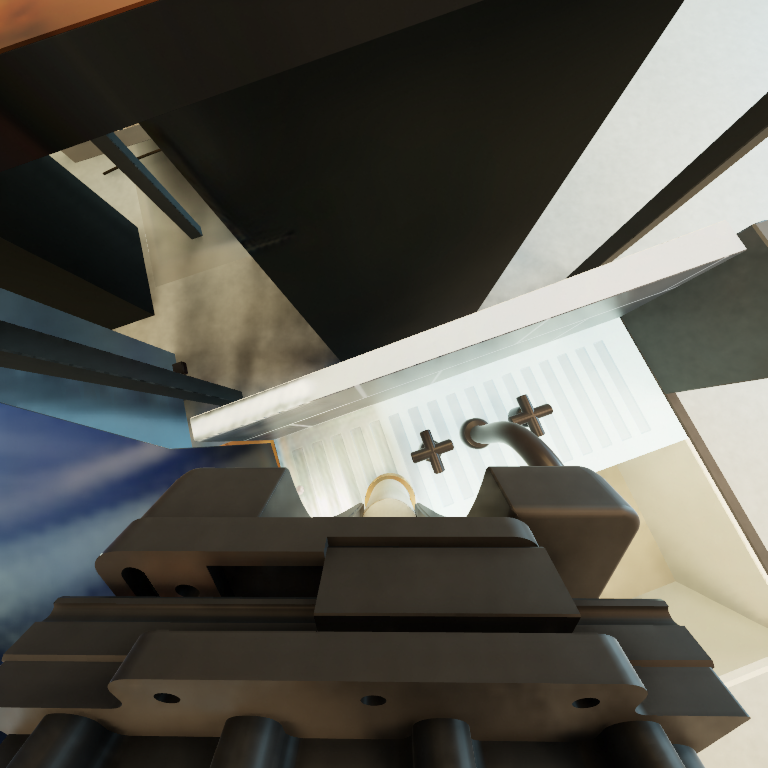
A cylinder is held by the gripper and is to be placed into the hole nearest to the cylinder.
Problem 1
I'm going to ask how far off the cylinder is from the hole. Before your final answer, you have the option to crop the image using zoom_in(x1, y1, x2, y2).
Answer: zoom_in(310, 440, 420, 550)
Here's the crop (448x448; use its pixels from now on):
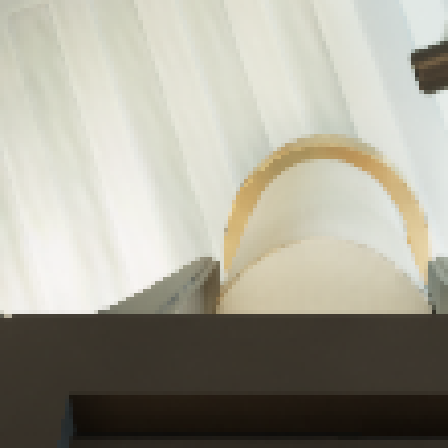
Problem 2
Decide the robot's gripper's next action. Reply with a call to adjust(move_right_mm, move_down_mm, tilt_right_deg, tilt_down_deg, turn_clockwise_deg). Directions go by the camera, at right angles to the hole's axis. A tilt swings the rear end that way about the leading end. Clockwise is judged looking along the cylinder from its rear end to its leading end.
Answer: adjust(0.4, 2.9, -1, 3, 0)
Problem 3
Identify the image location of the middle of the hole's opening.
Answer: (326,252)
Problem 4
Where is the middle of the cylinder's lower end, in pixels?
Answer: (324,238)
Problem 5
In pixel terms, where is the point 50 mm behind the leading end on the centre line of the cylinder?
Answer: (324,297)
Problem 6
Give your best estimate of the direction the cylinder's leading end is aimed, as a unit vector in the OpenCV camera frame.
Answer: [0.02, 0.24, 0.97]
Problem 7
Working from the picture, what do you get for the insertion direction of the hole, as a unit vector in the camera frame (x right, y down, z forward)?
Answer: [0.04, 0.19, 0.98]
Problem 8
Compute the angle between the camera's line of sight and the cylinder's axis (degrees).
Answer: 9°
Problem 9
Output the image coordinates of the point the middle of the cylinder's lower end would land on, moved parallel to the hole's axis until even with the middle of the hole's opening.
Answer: (324,236)
